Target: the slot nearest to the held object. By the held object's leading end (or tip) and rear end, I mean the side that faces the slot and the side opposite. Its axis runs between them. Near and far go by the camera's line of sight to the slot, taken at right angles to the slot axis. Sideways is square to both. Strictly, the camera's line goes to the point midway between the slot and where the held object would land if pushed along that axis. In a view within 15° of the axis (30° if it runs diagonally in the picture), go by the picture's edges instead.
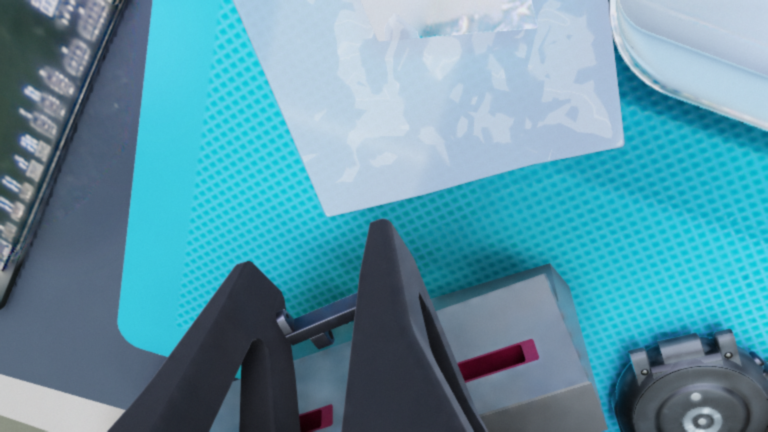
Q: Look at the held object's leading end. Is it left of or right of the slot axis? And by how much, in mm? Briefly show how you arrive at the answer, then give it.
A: Leading end at (361, 329), slot at (464, 371)
Gap along the axis ≈ 21.8 mm
Pushed straight in, it lands at (400, 386)
Its miss has a component of 61.9 px left
Scale that way ≈ 4.42 px/mm
Offset = 61.9 / 4.42 = 14.0 mm
So: 14.0 mm left
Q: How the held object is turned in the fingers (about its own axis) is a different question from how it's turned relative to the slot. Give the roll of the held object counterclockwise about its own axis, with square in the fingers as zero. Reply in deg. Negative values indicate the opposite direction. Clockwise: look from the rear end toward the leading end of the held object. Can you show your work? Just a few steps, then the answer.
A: Across its leading end, its midline runs from (320, 346) to (402, 312)
Square in the fingers, that would run from (321, 341) to (403, 317)
So it's rolled about 7° counterclockwise
So: 7
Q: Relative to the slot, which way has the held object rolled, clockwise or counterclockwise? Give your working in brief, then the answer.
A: Across its leading end, its midline runs from (320, 346) to (402, 312)
Matched to the slot, that would run from (320, 344) to (402, 314)
So it's rolled about 3° counterclockwise
So: counterclockwise
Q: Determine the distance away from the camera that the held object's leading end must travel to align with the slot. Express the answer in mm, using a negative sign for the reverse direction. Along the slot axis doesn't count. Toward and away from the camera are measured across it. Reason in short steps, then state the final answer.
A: Leading end at (361, 329), slot at (464, 371)
Gap along the axis ≈ 21.8 mm
Pushed straight in, it lands at (400, 386)
Its miss has a component of 22.5 px farther from the camera
Scale that way ≈ 3.54 px/mm
Offset = 22.5 / 3.54 = 6.4 mm
So: -6.4
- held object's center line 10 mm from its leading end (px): (339, 299)
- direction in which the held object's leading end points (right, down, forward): [0.41, 0.71, 0.57]
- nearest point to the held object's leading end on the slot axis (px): (430, 311)
